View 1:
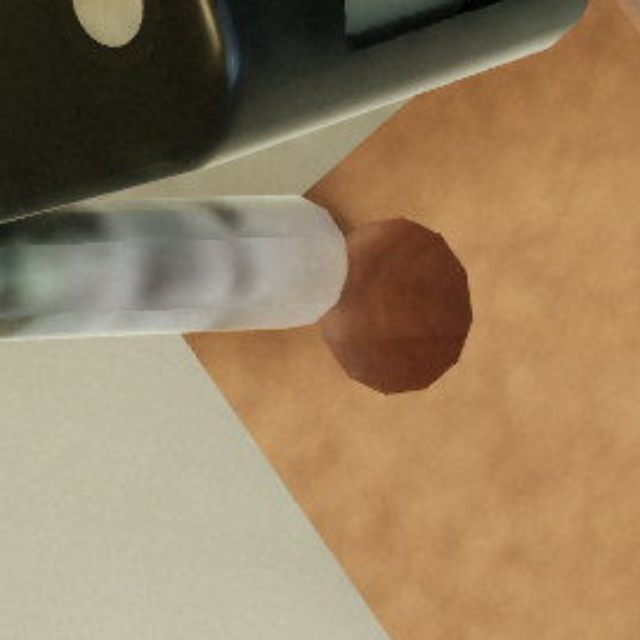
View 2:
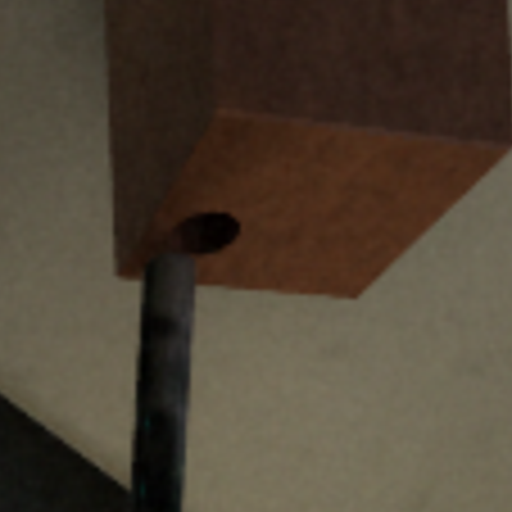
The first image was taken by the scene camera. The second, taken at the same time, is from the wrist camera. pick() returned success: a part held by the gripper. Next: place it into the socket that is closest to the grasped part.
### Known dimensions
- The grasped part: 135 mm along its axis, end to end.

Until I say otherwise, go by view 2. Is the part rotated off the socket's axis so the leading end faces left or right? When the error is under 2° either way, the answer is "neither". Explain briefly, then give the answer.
Leading end at [170, 261]
30 mm back along its center line: [159, 455]
If it were straight, that would be at [178, 450]
The difference has a component of 19.2 px left
At about 6.51 px/mm, that's 19.2 / 6.51 = 2.9 mm
Its rear end leans asin(2.9 / 30) = 6° that way, so its leading end points right
=> right

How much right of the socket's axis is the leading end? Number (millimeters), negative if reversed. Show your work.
Leading end at [170, 261], socket at [204, 234]
Gap along the axis ≈ 3.7 mm
Pushed straight in, it lands at [169, 238]
Its miss has a component of 35.2 px left
Scale that way ≈ 6.61 px/mm
Offset = 35.2 / 6.61 = 5.3 mm
=> -5.3

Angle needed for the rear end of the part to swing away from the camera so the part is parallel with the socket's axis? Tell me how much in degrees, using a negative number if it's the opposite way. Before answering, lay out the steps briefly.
Leading end at [170, 261]
30 mm back along its center line: [159, 455]
If it were straight, that would be at [178, 450]
The difference has a component of 4.3 px away from the camera
At about 2.48 px/mm, that's 4.3 / 2.48 = 1.7 mm
Its rear end leans asin(1.7 / 30) = 3° that way, so its leading end points toward the camera
=> -3
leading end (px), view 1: [302, 261]
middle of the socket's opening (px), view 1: [394, 306]
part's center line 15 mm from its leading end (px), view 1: [161, 267]
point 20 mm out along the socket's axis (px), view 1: [240, 313]
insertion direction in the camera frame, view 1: [0.44, 0.00, 0.90]
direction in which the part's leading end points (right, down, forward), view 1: [0.54, -0.01, 0.84]
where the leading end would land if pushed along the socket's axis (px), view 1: [330, 260]

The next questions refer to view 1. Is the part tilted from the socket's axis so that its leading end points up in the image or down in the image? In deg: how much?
0°

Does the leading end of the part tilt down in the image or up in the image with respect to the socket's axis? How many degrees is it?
0°

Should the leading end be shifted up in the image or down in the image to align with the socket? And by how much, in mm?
3.1 mm down

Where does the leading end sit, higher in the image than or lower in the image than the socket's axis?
higher
